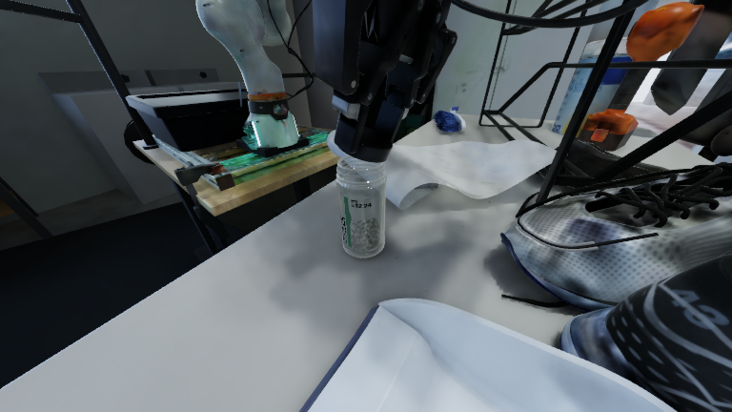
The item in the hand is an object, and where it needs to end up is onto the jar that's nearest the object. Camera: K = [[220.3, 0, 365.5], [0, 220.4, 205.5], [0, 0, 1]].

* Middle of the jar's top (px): [360, 160]
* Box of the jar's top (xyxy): [337, 153, 384, 170]
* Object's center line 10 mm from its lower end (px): [365, 138]
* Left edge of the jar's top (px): [336, 161]
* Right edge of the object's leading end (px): [387, 156]
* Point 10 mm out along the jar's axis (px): [360, 150]
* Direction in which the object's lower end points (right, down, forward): [-0.30, 0.77, 0.56]
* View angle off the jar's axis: 69.4°
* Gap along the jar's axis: 8.8 mm
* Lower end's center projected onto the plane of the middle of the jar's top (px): [362, 158]

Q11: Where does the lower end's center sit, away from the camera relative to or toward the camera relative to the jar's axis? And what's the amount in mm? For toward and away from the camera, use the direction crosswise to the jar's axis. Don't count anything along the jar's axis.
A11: Hard to tell from this view: probably between 3.0 mm away and 14.0 mm away. I'd look again from closer, or from another side.

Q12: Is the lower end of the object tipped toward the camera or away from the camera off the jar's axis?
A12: Away

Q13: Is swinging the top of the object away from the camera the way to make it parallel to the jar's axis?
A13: Yes

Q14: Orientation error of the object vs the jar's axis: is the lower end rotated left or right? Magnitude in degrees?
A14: Left, 18.7°

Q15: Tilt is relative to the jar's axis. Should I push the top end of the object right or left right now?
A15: Left

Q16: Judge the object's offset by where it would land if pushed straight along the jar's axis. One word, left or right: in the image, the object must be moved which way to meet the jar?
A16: left

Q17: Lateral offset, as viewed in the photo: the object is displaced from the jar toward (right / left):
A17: Right
